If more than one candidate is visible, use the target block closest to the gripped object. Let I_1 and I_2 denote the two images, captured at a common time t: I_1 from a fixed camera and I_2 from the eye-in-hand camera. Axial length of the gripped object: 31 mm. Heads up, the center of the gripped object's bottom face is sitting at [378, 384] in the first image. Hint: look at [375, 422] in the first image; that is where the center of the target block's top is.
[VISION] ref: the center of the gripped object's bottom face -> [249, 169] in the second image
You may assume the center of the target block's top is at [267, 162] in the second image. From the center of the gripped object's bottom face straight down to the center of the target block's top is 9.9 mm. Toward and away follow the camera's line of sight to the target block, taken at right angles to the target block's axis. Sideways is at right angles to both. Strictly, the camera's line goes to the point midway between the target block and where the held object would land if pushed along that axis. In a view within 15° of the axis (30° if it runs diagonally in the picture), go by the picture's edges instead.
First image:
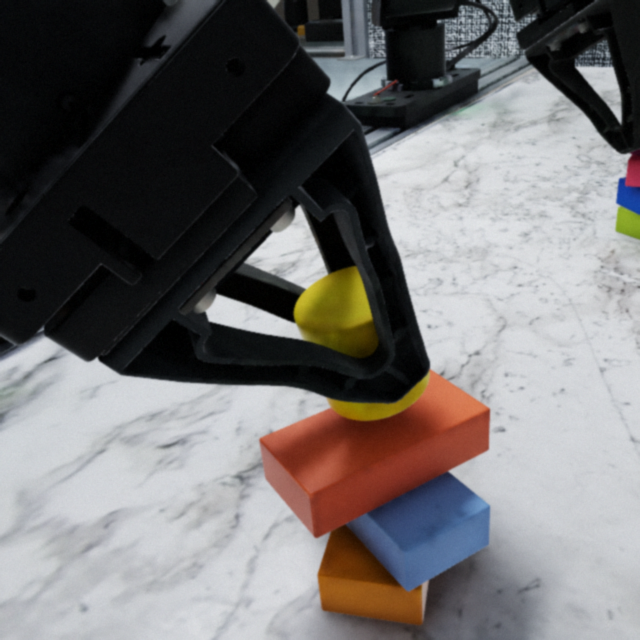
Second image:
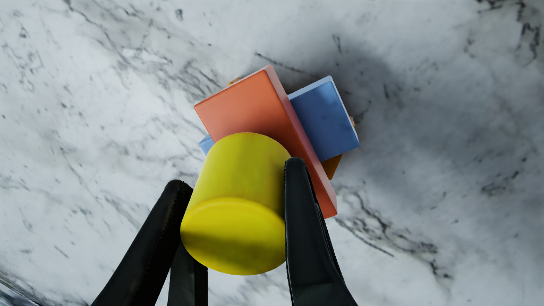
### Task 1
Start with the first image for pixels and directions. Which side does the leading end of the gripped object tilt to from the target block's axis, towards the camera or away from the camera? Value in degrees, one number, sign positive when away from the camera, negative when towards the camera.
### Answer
+7

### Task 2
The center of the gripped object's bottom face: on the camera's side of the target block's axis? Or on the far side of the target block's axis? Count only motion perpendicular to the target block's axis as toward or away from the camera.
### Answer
Far side

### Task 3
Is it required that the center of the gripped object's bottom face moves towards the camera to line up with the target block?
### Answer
Yes

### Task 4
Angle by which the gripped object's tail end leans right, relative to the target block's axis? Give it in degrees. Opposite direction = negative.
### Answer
-12

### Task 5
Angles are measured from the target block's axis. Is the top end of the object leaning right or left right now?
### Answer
Left

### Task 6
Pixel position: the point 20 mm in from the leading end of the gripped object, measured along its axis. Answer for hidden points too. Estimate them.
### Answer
[358, 328]

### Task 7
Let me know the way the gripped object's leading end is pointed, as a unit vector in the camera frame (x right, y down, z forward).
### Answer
[0.30, 0.79, 0.54]

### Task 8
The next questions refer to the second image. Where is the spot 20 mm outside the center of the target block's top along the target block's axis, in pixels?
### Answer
[256, 188]

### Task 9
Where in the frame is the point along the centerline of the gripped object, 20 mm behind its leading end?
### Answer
[242, 212]

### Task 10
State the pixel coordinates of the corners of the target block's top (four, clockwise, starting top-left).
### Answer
[191, 106], [264, 68], [338, 215], [270, 238]

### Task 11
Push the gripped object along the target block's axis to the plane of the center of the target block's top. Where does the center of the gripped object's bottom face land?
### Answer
[255, 157]

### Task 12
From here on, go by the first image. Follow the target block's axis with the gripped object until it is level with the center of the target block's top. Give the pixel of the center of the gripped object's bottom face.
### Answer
[379, 413]
